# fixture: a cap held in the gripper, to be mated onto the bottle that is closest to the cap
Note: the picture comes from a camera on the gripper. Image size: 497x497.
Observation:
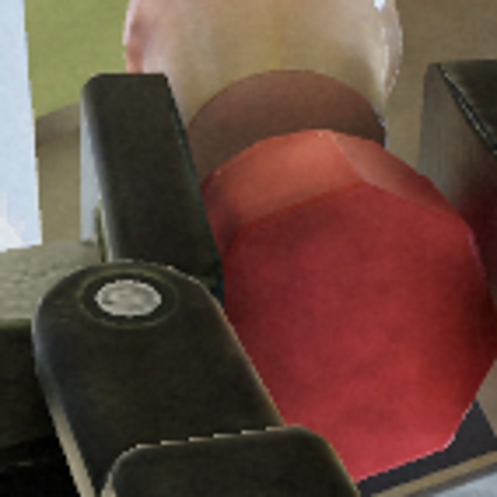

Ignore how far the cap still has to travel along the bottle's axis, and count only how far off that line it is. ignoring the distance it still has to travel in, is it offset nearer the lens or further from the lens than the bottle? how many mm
further from the lens, 5.2 mm
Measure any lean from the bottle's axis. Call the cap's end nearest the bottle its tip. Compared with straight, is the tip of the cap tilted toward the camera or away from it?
The tip is tilted 13° away from the camera.
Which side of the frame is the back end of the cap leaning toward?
Right
